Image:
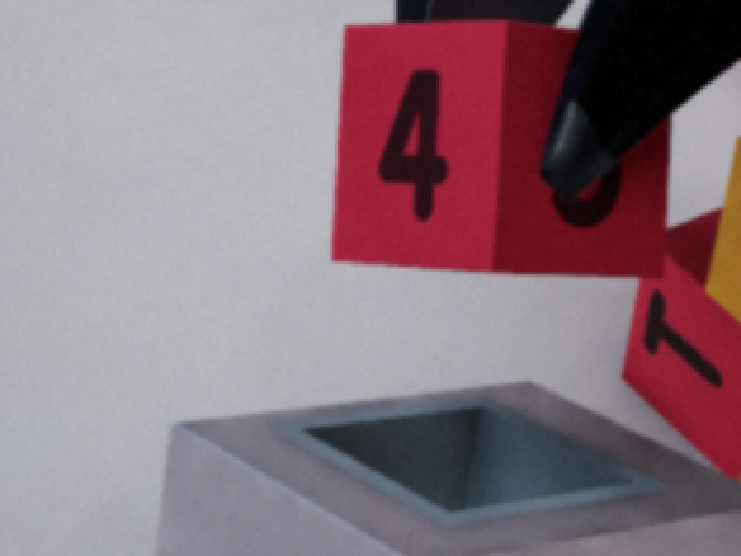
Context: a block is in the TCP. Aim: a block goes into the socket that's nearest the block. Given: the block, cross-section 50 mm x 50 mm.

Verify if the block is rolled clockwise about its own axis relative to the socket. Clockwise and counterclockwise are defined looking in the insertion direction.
No

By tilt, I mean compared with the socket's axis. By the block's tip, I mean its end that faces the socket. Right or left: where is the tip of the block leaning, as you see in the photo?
right

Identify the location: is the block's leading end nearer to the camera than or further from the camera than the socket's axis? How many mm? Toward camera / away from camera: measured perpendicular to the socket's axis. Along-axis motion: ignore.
Nearer, 0.3 mm

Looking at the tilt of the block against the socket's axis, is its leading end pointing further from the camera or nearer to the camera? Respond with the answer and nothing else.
Nearer

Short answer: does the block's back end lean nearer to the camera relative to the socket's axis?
No

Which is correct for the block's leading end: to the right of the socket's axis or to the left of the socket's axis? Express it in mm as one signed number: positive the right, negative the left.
+0.7

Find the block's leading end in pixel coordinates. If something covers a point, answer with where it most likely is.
[497, 269]

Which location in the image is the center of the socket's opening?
[467, 455]

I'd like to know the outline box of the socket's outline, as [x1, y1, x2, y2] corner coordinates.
[300, 406, 634, 512]

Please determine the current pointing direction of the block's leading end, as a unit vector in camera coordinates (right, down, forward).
[-0.05, 1.00, -0.04]

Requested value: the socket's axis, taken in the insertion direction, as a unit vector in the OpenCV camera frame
[-0.15, 0.97, 0.18]

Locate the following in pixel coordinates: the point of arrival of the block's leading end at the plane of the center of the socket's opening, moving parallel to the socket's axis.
[470, 456]

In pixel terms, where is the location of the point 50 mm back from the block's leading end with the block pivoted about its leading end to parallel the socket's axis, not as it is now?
[531, 37]
